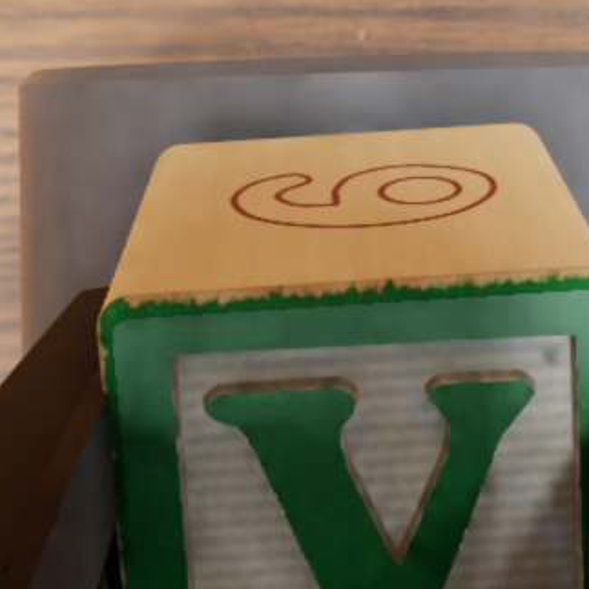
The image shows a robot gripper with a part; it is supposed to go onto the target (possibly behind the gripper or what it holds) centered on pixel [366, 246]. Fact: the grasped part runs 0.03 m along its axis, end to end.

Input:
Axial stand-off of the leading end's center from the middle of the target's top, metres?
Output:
Hard to tell when looking along the axis: about 0.004 to 0.017 m. A side view would help.
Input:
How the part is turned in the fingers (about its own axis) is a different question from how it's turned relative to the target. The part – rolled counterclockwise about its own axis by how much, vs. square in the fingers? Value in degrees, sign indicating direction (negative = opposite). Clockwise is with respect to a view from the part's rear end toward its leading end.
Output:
1
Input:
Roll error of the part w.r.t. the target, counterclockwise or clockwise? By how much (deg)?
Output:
counterclockwise, 2°
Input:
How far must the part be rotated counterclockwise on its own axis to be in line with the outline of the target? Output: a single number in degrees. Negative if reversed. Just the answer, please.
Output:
-2
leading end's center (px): (358, 311)
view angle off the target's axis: 7°
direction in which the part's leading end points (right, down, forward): [-0.01, -0.18, 0.98]
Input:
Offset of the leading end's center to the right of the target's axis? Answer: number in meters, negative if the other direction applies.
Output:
-0.001
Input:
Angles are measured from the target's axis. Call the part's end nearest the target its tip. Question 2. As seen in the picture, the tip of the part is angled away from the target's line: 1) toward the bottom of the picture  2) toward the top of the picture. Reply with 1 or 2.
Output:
2
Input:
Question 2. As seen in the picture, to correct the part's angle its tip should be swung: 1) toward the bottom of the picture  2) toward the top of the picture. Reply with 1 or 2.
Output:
1
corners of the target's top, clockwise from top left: (260, 63), (459, 56), (473, 433), (270, 439)
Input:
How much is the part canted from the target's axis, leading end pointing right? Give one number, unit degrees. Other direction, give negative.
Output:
-1
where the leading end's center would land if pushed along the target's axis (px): (357, 291)
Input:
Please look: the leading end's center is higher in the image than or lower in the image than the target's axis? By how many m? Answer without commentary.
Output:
lower, 0.004 m
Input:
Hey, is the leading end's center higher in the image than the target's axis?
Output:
no
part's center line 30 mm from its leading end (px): (374, 532)
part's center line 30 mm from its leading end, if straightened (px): (362, 397)
